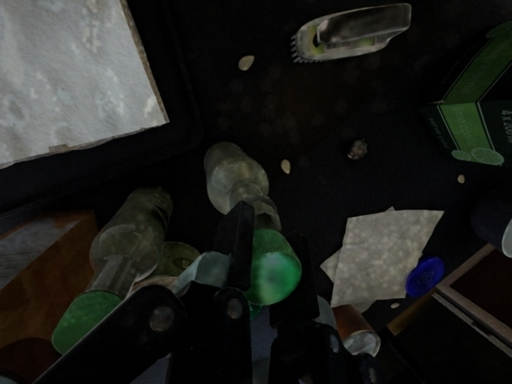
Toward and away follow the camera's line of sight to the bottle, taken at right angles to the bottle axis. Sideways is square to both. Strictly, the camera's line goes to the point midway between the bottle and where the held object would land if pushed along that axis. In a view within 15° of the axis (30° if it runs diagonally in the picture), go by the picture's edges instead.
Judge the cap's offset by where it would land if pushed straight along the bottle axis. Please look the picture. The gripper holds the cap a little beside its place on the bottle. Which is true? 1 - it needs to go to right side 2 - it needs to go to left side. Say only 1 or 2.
1
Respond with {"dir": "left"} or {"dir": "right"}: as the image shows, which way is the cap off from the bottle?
{"dir": "left"}
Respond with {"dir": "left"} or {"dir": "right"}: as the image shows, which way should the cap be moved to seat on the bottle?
{"dir": "right"}
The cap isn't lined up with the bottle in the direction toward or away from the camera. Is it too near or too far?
Too far
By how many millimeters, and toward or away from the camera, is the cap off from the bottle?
2.5 mm away from the camera.
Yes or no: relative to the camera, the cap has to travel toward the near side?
Yes
